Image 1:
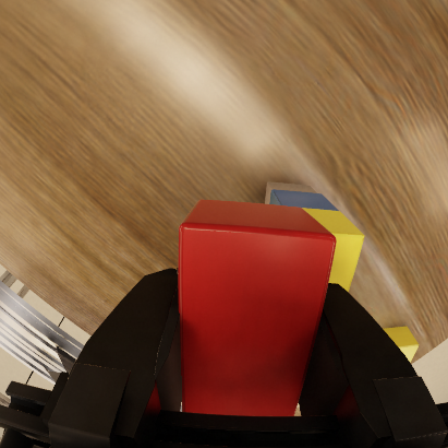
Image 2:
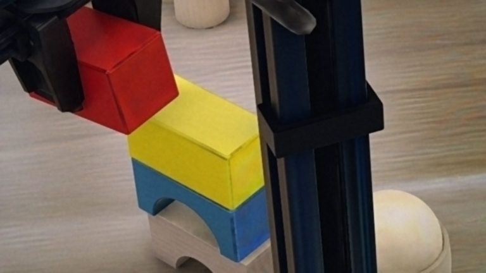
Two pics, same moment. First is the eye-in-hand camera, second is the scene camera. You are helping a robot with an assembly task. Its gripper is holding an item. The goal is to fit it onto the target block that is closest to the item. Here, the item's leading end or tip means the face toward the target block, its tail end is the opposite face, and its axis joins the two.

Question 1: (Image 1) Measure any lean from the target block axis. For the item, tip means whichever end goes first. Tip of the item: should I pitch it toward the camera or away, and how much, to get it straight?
Toward, 9.3°

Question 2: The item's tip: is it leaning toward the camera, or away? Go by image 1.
away

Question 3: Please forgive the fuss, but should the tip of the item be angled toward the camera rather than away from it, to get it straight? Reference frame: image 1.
Yes

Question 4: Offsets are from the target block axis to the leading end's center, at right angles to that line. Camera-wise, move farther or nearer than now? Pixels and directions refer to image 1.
Farther

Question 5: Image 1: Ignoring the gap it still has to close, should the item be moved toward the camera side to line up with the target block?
No

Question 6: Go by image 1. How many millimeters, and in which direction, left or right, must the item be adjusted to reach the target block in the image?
26 mm, right
